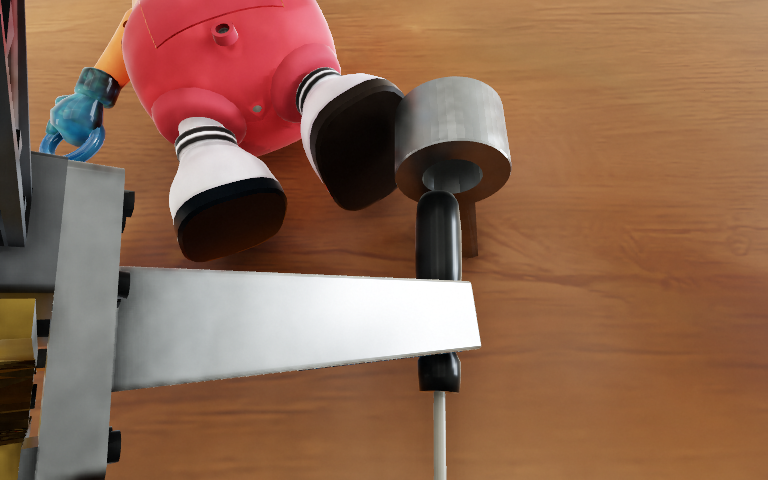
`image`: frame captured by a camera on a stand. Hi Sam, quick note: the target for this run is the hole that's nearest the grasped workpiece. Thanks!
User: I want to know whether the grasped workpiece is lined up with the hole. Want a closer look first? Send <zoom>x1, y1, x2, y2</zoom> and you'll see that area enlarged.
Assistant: <zoom>350, 120, 520, 290</zoom>
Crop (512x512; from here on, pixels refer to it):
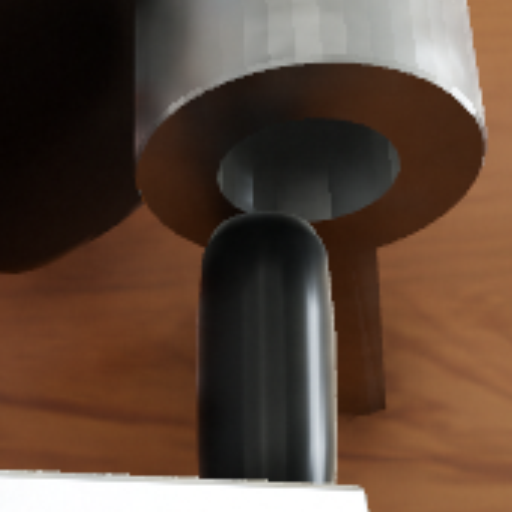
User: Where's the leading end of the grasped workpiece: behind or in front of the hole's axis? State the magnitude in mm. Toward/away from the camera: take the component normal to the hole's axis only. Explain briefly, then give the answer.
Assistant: Leading end at (263, 227), hole at (307, 173)
Gap along the axis ≈ 1.2 mm
Pushed straight in, it lands at (263, 219)
Its miss has a component of 41.6 px away from the viewer
Scale that way ≈ 4.83 px/mm
Offset = 41.6 / 4.83 = 8.6 mm
So: behind, 8.6 mm
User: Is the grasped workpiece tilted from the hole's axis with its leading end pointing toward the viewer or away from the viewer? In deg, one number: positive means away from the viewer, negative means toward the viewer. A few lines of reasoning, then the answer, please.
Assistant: If it were straight, the grasped workpiece would be seen about 58° from end-on
It's seen about 60° from end-on
Its tail end leans 60 - 58 = 2° away from the viewer, so its leading end points toward the viewer
So: -2
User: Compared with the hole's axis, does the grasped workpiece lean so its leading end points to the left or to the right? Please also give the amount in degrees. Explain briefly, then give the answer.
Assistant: Leading end at (263, 227)
20 mm back along its center line: (265, 383)
If it were straight, that would be at (272, 380)
The difference has a component of 7.0 px to the left
At about 9.05 px/mm, that's 7.0 / 9.05 = 0.8 mm
Its tail end leans asin(0.8 / 20) = 2° that way, so its leading end points to the right
So: right, 2°
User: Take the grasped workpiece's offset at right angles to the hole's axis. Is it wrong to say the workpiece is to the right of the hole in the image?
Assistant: Yes
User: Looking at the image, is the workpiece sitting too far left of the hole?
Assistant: Yes
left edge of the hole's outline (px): (217, 181)
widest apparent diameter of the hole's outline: 183 px
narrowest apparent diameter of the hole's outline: 103 px
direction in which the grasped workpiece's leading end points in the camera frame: [0.04, -0.91, 0.40]
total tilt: 3°
